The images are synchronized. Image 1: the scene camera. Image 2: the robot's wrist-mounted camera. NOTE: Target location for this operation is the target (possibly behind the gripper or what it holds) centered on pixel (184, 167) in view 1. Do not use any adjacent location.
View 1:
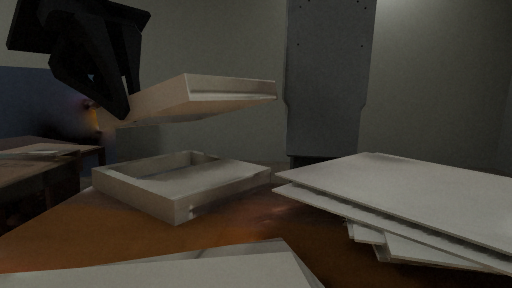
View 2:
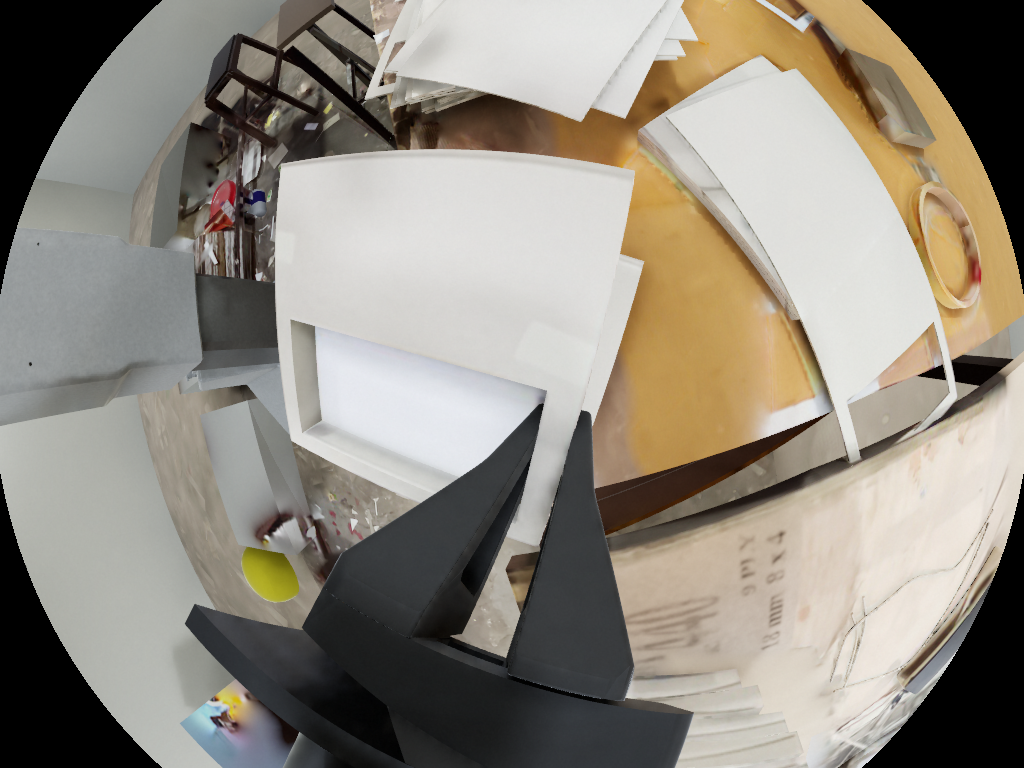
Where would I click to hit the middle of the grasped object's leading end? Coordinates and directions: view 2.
(421, 333)
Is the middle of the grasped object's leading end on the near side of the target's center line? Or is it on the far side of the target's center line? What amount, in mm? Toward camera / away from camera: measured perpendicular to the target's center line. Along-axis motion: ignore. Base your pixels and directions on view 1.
far side, 3.3 mm
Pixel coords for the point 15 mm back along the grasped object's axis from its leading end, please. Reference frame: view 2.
(397, 344)
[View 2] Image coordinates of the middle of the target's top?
(487, 347)
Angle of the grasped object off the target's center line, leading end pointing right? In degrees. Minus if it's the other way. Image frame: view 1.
10
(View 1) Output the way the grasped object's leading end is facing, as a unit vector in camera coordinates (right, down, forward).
[0.19, 0.98, 0.03]
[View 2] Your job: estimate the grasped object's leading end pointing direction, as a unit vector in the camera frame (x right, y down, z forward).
[0.30, -0.36, 0.88]
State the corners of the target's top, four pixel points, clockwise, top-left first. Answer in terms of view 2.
(419, 209), (645, 260), (564, 502), (365, 420)
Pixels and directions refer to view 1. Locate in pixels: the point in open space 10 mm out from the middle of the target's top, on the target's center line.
(184, 157)
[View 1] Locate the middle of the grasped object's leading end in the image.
(193, 113)
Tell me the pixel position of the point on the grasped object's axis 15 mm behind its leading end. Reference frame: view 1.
(190, 98)
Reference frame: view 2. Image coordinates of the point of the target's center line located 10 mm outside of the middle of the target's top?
(480, 347)
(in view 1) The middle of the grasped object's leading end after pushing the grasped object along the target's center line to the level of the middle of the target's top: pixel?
(193, 166)
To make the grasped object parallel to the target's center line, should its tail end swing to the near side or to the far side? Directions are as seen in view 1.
near side
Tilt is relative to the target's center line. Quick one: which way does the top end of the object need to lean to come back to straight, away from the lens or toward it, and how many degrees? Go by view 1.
Toward the lens, 12°
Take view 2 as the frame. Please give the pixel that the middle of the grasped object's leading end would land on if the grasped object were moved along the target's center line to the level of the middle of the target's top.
(472, 336)
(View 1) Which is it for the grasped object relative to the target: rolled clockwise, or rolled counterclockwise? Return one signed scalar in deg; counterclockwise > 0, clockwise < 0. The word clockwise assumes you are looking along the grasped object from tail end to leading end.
3
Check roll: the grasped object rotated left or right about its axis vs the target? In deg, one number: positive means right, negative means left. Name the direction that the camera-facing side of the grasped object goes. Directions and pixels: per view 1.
3
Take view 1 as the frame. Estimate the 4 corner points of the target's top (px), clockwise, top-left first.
(90, 168), (190, 149), (271, 167), (174, 201)
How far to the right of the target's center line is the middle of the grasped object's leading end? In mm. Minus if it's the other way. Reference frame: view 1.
8.6
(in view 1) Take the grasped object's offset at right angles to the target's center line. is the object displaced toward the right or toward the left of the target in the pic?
toward the right
